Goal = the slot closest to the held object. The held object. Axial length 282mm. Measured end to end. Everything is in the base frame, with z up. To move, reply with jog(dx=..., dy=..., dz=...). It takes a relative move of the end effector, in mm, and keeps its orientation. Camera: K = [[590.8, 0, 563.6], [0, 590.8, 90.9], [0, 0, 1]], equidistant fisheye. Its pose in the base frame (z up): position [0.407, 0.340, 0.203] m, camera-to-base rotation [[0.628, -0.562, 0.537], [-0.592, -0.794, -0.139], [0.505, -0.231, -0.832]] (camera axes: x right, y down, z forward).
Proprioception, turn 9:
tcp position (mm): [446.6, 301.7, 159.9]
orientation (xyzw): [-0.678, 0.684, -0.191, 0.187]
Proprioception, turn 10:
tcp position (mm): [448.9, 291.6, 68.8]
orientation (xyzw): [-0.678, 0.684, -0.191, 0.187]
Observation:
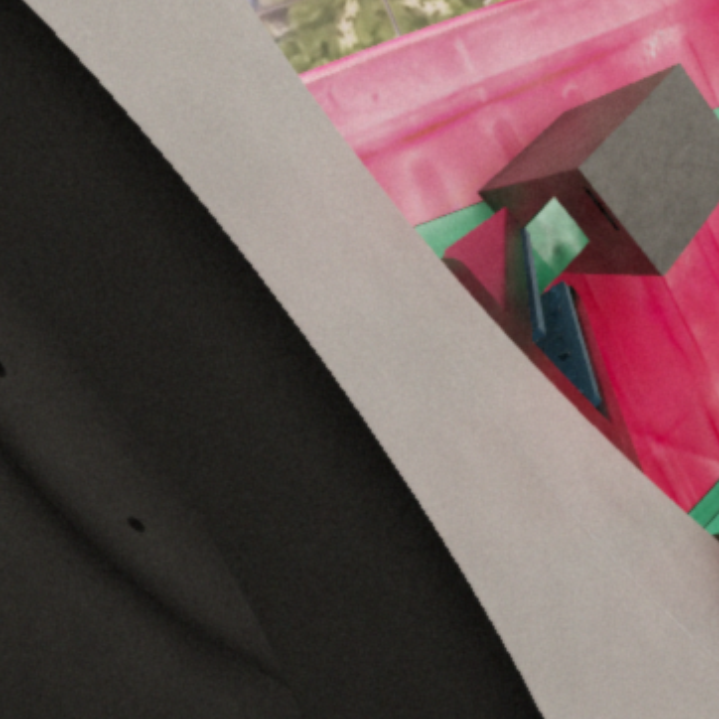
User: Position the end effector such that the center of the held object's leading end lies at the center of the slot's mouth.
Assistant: jog(dx=9.4, dy=-4.4, dz=-0.4)
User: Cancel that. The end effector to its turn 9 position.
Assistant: jog(dx=-2.3, dy=10.1, dz=91.1)
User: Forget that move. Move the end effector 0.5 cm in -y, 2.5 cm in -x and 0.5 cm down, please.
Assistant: jog(dx=-25.0, dy=-5.0, dz=-5.0)
